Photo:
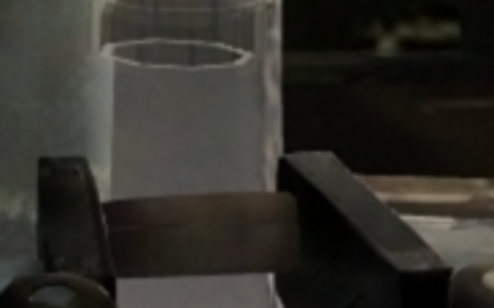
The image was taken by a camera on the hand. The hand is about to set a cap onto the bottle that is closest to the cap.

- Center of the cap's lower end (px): (191, 199)
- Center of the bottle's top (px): (175, 55)
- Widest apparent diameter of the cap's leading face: 203 px
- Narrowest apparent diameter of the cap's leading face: 10 px
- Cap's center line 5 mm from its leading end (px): (195, 238)
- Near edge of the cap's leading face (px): (192, 194)
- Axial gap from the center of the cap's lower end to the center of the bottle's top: 19.1 mm
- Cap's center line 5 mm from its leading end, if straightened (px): (191, 238)
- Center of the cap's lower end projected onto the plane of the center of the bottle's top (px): (193, 57)
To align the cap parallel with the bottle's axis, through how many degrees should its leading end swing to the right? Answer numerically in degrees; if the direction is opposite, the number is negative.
7
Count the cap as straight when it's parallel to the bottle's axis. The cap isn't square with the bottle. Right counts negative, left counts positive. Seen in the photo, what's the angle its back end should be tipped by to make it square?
7°
